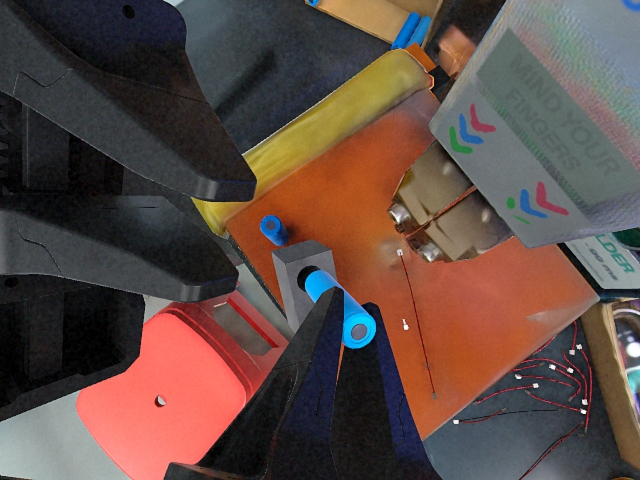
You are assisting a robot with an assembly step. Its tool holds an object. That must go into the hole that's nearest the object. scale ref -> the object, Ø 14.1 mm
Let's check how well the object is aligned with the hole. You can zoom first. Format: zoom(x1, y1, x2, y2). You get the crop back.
zoom(250, 210, 390, 350)
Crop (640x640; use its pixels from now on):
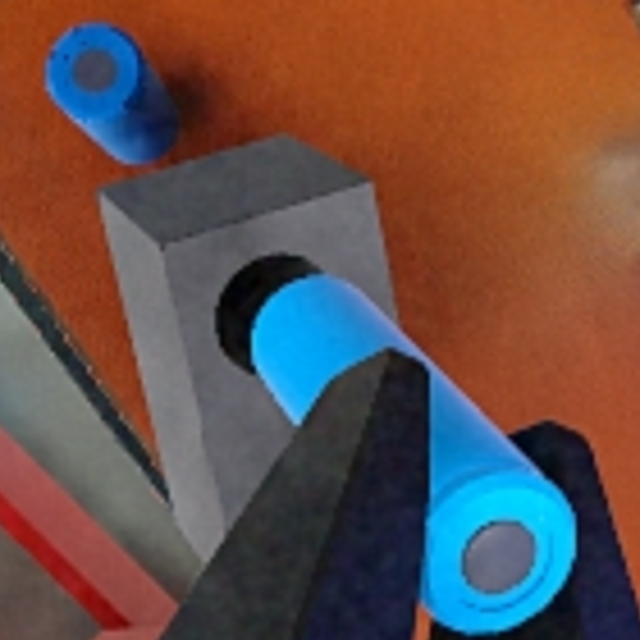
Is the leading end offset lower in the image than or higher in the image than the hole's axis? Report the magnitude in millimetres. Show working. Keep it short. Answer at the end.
Leading end at (311, 334), hole at (276, 315)
Gap along the axis ≈ 22.5 mm
Pushed straight in, it lands at (245, 280)
Its miss has a component of 38.3 px toward the top of the picture
Scale that way ≈ 7.8 px/mm
Offset = 38.3 / 7.8 = 4.9 mm
Answer: 4.9 mm higher
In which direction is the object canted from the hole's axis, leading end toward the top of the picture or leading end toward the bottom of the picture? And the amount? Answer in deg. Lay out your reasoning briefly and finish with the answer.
Leading end at (311, 334)
50 mm back along its center line: (501, 559)
If it were straight, that would be at (536, 520)
The difference has a component of 34.2 px toward the bottom of the picture
At about 11.72 px/mm, that's 34.2 / 11.72 = 2.9 mm
Its back end leans asin(2.9 / 50) = 3° that way, so its leading end points toward the top of the picture
Answer: 3 deg up
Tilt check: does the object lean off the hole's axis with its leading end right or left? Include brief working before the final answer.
Leading end at (311, 334)
50 mm back along its center line: (501, 559)
If it were straight, that would be at (536, 520)
The difference has a component of 34.2 px left
At about 11.33 px/mm, that's 34.2 / 11.33 = 3.0 mm
Its back end leans asin(3.0 / 50) = 3° that way, so its leading end points right
Answer: right
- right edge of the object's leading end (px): (372, 328)
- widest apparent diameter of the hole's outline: 128 px
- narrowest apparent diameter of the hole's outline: 114 px
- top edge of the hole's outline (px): (276, 253)
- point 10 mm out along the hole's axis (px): (305, 339)
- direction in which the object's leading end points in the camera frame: [-0.31, -0.24, 0.92]
